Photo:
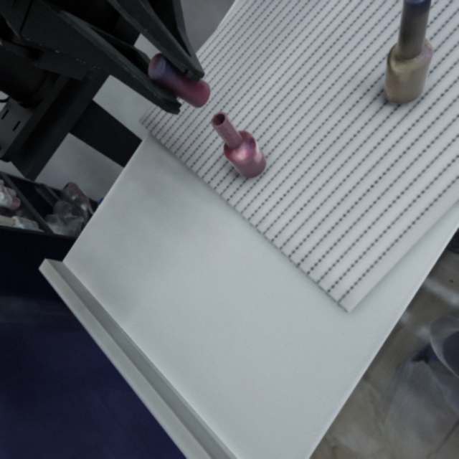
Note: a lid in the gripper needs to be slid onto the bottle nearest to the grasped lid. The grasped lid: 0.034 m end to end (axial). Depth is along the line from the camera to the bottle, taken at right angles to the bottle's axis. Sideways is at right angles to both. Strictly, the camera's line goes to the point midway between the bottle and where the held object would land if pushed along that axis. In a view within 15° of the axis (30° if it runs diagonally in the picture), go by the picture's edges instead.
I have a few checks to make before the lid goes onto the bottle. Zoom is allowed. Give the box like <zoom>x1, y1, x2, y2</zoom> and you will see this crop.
<zoom>120, 0, 290, 170</zoom>
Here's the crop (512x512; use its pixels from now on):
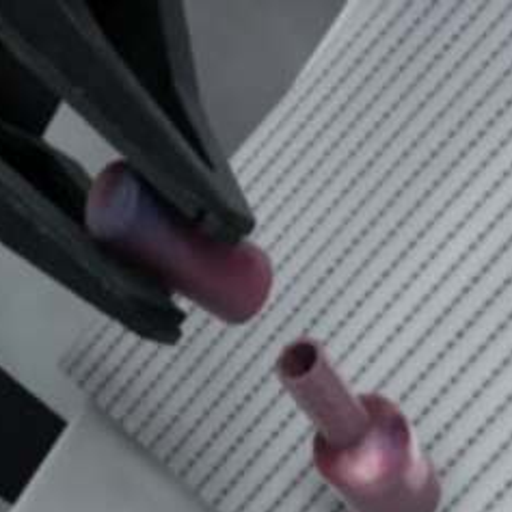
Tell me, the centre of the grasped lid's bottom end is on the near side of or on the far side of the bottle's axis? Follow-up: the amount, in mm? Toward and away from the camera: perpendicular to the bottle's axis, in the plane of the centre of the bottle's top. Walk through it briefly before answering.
Leading end at (245, 287), bottle at (298, 360)
Gap along the axis ≈ 27.2 mm
Pushed straight on, it lands at (303, 368)
Its miss has a component of 8.8 px to the near side
Scale that way ≈ 3.35 px/mm
Offset = 8.8 / 3.35 = 2.6 mm
=> Near side, 2.6 mm
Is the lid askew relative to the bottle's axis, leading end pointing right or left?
Right
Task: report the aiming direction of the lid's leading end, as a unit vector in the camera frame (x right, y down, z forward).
[0.62, 0.09, 0.78]
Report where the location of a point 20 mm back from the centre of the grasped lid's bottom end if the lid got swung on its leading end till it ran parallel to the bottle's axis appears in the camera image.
(191, 213)
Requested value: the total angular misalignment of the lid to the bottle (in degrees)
17°
